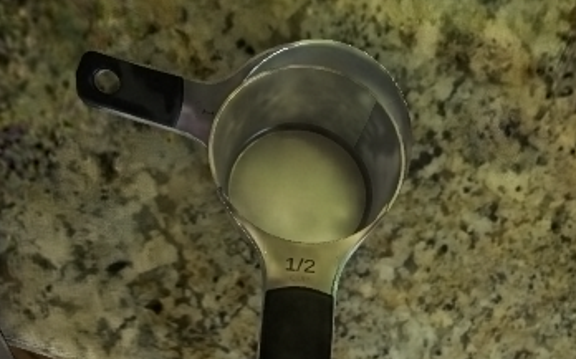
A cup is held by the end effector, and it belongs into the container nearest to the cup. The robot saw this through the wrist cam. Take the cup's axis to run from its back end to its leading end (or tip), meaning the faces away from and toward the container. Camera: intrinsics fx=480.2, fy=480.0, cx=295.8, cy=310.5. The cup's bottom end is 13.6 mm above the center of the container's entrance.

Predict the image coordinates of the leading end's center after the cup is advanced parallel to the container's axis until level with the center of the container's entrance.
x=295, y=192
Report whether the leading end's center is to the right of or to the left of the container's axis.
Left
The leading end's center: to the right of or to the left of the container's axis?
Left
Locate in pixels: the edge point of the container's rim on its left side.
x=224, y=145
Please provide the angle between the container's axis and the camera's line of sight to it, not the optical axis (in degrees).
9 deg
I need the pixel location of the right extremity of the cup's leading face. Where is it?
x=371, y=193
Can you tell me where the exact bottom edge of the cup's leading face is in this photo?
x=302, y=264
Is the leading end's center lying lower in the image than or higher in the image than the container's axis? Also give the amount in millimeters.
Lower, 20.5 mm
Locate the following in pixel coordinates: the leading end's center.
x=298, y=193
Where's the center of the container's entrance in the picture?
x=318, y=145
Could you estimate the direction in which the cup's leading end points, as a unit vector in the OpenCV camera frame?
[-0.10, 0.19, 0.98]
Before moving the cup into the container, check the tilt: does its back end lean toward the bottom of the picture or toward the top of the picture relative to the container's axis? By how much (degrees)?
Up, 25 deg
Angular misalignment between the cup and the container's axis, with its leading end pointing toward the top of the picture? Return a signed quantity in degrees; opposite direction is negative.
-25
